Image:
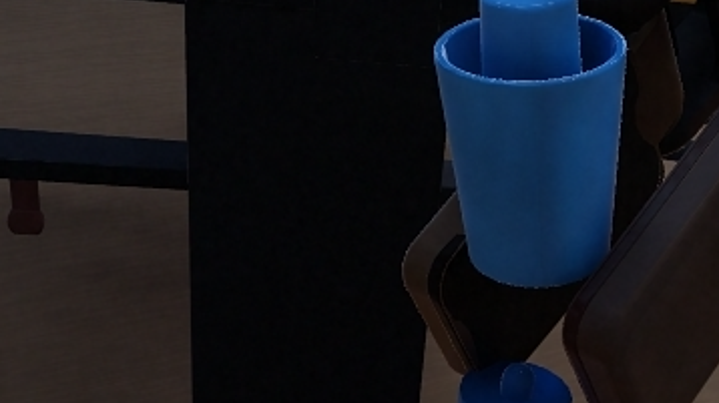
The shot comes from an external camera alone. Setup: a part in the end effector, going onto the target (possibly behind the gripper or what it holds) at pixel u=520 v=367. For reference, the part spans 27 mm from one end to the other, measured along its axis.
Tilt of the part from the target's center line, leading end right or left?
Right
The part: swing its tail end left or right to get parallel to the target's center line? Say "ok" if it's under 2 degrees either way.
Right
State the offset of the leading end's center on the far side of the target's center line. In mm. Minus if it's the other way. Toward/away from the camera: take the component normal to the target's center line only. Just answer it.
0.3
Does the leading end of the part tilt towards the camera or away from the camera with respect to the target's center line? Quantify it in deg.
1 degree away
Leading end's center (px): (539, 251)
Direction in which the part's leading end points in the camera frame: [0.00, 0.81, 0.59]
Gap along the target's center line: 14.3 mm
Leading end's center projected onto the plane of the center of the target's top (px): (522, 366)
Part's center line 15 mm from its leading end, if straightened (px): (560, 116)
